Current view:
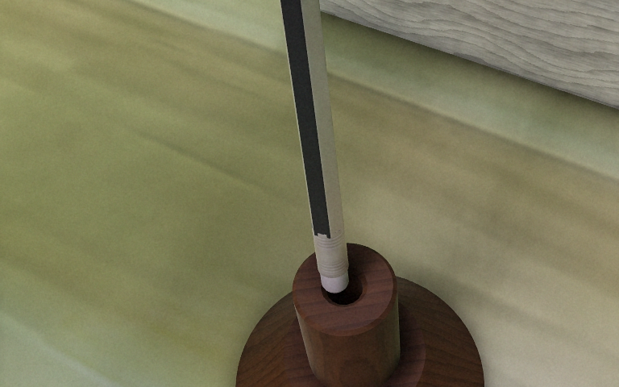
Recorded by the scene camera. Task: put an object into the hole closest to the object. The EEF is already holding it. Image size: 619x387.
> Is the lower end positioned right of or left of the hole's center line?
left
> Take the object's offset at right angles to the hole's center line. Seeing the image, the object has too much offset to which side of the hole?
The left
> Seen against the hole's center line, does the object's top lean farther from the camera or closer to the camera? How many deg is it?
farther, 13 degrees
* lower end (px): (335, 284)
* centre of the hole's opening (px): (344, 286)
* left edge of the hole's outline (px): (323, 289)
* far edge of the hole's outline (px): (341, 268)
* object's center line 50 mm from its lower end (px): (314, 122)
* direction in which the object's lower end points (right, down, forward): [0.11, 0.74, 0.67]
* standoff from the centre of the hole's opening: 1.6 mm
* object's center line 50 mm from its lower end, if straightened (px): (315, 162)
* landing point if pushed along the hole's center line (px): (336, 287)
